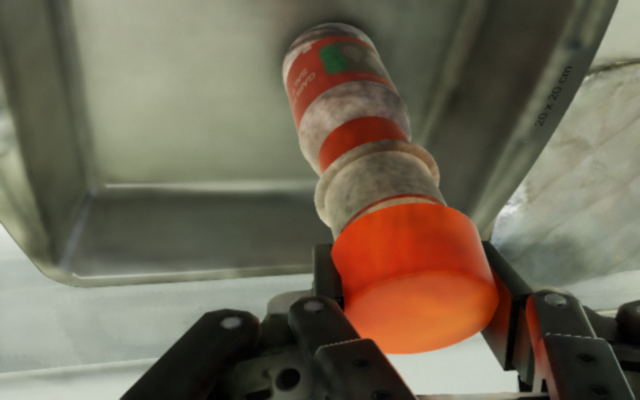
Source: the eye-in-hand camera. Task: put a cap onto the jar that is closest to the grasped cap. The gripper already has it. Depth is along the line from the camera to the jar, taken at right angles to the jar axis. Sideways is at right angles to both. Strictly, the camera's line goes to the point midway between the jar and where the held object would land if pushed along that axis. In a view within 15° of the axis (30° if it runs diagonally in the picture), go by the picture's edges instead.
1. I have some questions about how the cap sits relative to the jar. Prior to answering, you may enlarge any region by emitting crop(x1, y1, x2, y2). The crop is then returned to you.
crop(260, 110, 500, 350)
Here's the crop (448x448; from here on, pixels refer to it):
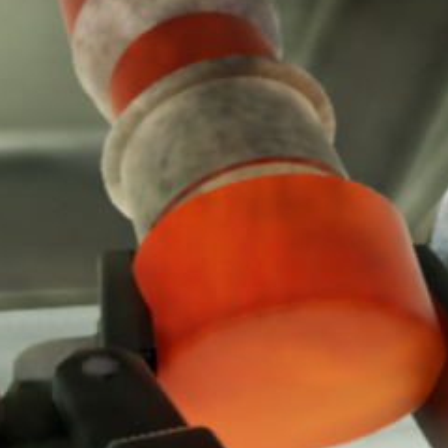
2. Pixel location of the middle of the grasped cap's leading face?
(268, 263)
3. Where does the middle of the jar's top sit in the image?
(252, 239)
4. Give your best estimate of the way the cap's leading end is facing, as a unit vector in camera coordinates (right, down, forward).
[-0.06, -0.74, 0.67]
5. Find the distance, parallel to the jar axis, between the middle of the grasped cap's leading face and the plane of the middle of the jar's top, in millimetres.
13.0 mm
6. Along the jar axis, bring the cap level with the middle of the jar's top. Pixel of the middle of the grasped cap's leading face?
(245, 205)
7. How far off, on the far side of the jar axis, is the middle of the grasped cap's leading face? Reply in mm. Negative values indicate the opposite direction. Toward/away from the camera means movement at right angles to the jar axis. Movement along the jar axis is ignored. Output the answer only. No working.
-8.9
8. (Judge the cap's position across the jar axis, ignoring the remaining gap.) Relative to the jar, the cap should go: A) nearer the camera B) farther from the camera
B
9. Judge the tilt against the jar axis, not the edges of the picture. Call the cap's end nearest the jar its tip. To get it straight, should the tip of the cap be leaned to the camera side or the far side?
Lean it 2.1° to the far side.
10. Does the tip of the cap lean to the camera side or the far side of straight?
It leans to the camera side, by 2.1°.
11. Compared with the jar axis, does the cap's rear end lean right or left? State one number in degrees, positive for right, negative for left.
-8.6
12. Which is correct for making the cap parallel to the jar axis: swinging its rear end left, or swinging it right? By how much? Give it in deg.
right, 8.6°
